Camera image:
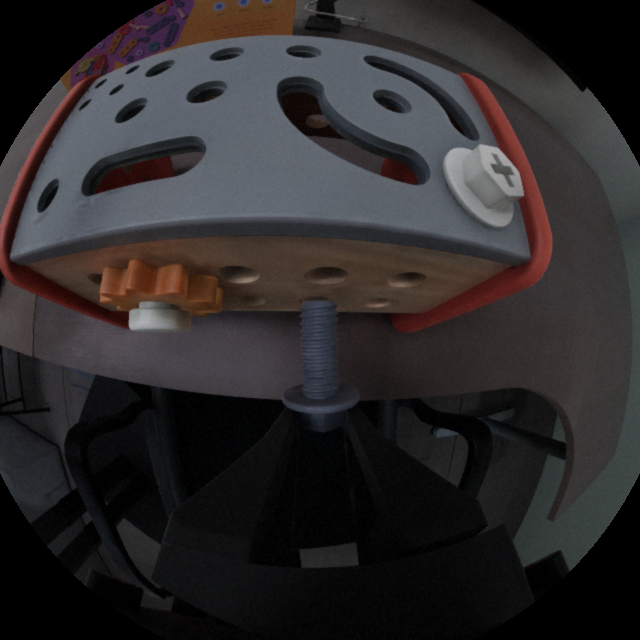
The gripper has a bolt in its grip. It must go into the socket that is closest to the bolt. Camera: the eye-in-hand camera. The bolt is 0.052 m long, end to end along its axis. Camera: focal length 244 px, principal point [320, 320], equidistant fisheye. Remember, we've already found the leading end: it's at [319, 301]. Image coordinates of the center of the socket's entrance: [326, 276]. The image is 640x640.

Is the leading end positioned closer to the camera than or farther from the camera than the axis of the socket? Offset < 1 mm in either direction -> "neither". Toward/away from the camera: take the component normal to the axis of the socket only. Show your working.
Leading end at [319, 301], socket at [326, 276]
Gap along the axis ≈ 8.4 mm
Pushed straight in, it lands at [319, 282]
Its miss has a component of 5.9 px farther from the camera
Scale that way ≈ 0.94 px/mm
Offset = 5.9 / 0.94 = 6.3 mm
Final answer: farther

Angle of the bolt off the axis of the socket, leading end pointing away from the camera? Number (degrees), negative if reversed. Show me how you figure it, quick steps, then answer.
If it were straight, the bolt would be seen about 73° from end-on
It's seen about 87° from end-on
Its tail end leans 87 - 73 = 14° farther from the camera, so its leading end points closer to the camera
Final answer: -14

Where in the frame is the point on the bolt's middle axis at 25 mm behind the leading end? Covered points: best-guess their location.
[321, 362]

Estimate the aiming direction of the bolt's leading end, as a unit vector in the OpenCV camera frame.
[-0.02, -1.00, -0.03]

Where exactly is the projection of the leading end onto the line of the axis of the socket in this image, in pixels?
[326, 296]
